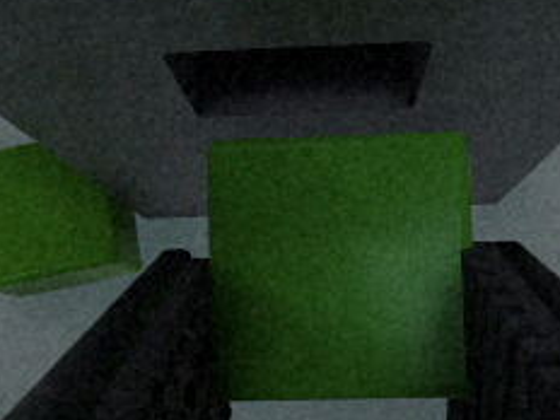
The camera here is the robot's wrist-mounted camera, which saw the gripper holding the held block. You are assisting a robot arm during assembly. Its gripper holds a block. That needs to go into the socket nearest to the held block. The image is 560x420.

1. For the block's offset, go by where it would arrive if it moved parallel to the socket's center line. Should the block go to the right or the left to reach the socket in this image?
The left
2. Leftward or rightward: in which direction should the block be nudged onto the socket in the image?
Leftward
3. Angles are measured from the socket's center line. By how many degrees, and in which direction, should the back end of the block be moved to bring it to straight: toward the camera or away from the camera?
6°, toward the camera
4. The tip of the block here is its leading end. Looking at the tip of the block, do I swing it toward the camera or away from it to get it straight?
Away
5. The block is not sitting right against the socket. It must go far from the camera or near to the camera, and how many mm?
Near to the camera, by 2 mm.
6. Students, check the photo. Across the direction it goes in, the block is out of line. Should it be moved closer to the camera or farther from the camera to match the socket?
Closer
